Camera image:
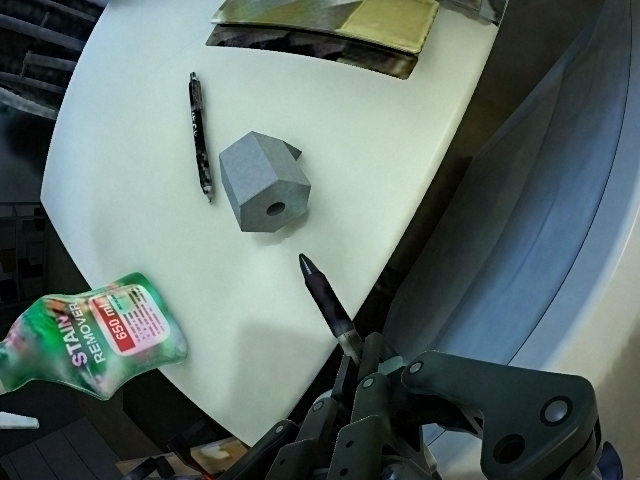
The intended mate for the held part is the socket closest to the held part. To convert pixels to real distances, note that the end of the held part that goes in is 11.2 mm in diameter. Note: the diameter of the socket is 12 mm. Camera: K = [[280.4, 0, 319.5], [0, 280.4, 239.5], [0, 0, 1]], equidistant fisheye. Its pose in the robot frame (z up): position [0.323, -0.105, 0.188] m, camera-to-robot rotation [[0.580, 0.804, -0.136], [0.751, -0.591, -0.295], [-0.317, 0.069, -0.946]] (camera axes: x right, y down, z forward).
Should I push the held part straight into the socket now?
Not yet. Tilt the held part's rear end 3° further from the camera, pivoting on its leading end. Shift the held part 2.2 mm nearer to the camera. Then guide it straight in.

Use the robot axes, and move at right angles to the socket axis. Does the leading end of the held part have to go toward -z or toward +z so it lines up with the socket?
+z

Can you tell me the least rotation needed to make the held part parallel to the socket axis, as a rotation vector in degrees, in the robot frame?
[0, 2, -2]

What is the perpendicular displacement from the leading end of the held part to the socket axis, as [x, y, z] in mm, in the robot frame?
[-0.7, 0.5, 2.1]

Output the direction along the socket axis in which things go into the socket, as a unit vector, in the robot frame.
[-0.95, 0.00, -0.30]
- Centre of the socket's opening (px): [275, 209]
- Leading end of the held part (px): [300, 254]
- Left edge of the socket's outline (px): [266, 214]
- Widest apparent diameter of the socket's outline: 20 px
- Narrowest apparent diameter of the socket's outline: 11 px
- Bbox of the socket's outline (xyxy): [266, 202, 285, 215]
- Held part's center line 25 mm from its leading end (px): [322, 293]
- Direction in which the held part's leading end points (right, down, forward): [-0.46, -0.76, 0.45]
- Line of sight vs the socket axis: 56°
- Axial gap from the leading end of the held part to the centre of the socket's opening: 31.8 mm
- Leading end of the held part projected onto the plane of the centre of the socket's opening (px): [277, 210]
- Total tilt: 3°
